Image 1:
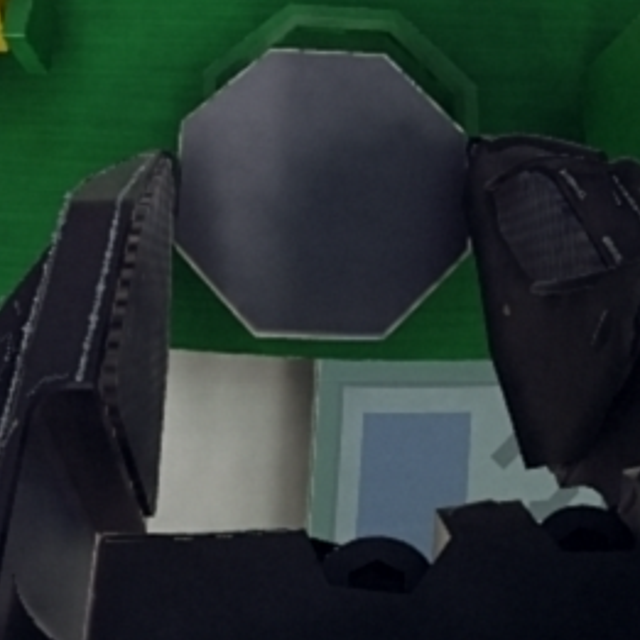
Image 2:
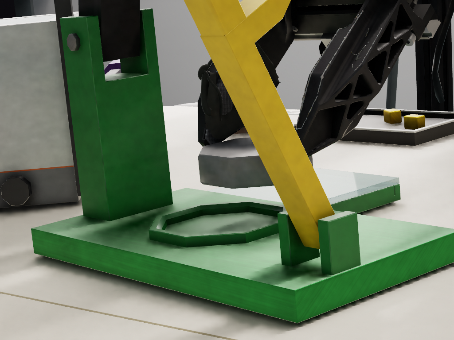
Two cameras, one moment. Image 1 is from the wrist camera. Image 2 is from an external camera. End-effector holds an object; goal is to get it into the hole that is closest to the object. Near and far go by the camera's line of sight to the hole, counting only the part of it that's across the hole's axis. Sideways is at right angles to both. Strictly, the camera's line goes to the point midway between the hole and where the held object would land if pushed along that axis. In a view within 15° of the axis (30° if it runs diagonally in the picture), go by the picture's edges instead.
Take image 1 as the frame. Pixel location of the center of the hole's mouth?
[341, 133]
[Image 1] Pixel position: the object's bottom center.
[318, 203]
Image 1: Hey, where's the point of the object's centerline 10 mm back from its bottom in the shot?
[324, 188]
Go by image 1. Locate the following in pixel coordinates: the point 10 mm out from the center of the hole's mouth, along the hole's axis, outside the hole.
[347, 115]
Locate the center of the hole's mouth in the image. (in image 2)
[221, 217]
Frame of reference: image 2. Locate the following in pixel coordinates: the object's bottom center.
[257, 175]
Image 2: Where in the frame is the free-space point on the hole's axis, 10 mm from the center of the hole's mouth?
[218, 192]
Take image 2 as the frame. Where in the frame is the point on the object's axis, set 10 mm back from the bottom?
[255, 150]
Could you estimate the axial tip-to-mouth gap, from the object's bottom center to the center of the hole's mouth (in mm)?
14 mm
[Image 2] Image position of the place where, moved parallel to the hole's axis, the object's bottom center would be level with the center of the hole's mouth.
[260, 209]
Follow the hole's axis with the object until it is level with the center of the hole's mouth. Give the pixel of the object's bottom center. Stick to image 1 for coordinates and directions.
[311, 219]
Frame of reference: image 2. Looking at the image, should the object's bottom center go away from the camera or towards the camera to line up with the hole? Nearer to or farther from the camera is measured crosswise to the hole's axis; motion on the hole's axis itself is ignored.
towards
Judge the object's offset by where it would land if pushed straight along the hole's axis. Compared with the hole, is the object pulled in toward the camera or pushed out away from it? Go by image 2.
Pushed out
